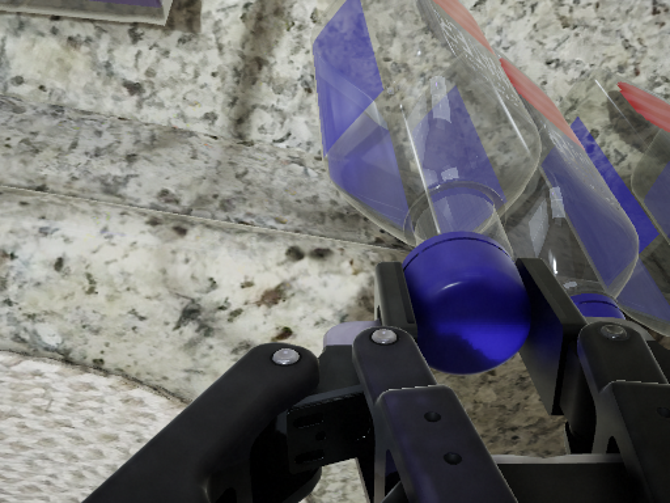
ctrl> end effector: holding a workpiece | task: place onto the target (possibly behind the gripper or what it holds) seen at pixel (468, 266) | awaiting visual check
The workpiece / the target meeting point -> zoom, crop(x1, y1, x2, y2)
crop(300, 130, 550, 380)
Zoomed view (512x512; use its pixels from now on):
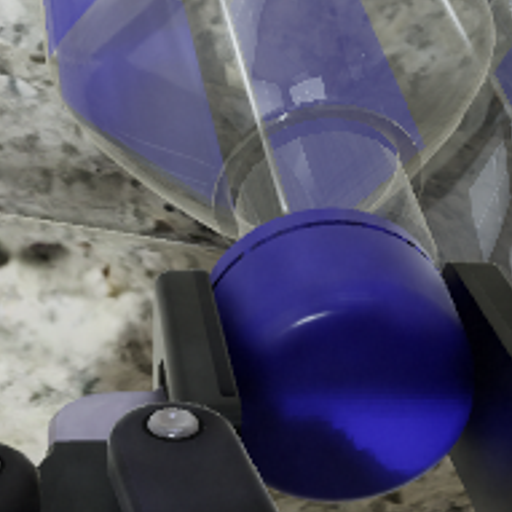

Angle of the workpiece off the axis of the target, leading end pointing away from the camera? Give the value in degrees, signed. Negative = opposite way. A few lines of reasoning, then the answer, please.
If it were straight, the workpiece would be seen about 46° from end-on
It's seen about 34° from end-on
Its back end leans 46 - 34 = 12° towards the camera, so its leading end points away from the camera
Answer: 12

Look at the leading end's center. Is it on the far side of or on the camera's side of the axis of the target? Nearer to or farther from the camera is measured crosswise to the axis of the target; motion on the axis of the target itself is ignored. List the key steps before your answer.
Leading end at (319, 315), target at (346, 280)
Gap along the axis ≈ 17.0 mm
Pushed straight on, it lands at (293, 228)
Its miss has a component of 65.0 px towards the camera
Scale that way ≈ 5.33 px/mm
Offset = 65.0 / 5.33 = 12.2 mm
Answer: camera's side
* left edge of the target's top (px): (256, 307)
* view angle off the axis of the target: 45 degrees
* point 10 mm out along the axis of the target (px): (362, 330)
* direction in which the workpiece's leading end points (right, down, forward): [-0.01, -0.50, 0.87]
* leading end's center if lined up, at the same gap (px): (375, 367)
